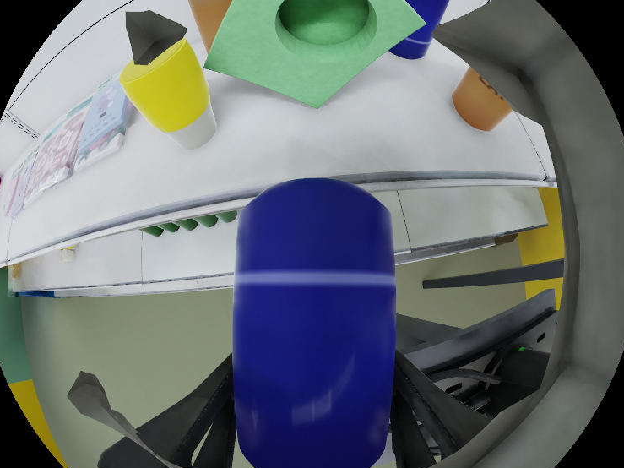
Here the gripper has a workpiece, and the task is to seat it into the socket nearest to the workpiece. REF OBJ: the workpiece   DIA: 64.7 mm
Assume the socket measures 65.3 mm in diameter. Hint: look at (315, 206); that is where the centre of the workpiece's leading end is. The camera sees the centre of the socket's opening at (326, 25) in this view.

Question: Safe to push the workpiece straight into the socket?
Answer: Not yet. Move the workpiece 12.0 mm right and 24.7 mm to the near side. Then slide it straight in.
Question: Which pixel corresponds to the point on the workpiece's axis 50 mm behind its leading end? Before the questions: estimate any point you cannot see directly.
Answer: (314, 324)
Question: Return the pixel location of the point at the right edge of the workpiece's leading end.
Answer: (376, 206)
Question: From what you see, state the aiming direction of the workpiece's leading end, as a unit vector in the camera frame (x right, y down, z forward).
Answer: [0.01, -0.97, 0.23]
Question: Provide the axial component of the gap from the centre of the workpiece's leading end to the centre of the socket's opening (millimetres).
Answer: 118.9 mm
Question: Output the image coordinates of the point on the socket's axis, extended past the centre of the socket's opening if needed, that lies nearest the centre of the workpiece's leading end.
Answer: (345, 180)
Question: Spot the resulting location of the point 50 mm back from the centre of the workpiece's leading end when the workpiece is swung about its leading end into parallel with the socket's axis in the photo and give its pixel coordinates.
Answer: (317, 323)
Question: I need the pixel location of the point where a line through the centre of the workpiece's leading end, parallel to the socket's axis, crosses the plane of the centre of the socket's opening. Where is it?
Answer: (311, 55)
